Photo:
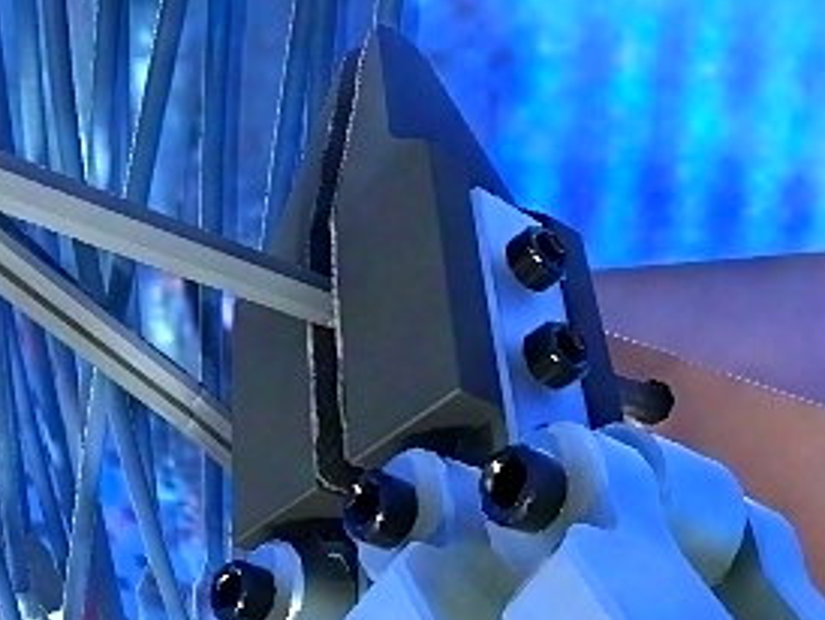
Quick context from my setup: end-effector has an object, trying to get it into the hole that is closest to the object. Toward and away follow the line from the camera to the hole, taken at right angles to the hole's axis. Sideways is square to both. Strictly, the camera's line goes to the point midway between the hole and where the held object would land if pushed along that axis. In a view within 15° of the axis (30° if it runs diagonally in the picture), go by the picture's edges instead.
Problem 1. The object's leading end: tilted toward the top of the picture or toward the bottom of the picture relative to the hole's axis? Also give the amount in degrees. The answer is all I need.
6° up
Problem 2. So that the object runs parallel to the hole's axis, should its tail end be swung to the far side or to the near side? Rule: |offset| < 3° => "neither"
Near side
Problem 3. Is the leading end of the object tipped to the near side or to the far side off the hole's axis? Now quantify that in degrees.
11° to the near side
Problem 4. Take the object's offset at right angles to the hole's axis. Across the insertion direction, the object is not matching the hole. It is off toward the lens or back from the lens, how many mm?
Back from the lens, 1.9 mm.
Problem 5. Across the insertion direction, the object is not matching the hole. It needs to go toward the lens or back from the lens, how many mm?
Toward the lens, 1.9 mm.
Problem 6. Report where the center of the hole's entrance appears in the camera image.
(651, 402)
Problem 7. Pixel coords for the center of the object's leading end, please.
(635, 399)
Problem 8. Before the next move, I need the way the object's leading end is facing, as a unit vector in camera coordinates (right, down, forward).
[0.66, 0.30, 0.69]
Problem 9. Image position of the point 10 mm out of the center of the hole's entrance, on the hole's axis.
(615, 383)
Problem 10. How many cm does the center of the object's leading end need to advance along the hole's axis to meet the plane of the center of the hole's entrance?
0.03 cm
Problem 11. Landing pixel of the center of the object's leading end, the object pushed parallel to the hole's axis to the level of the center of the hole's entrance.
(636, 399)
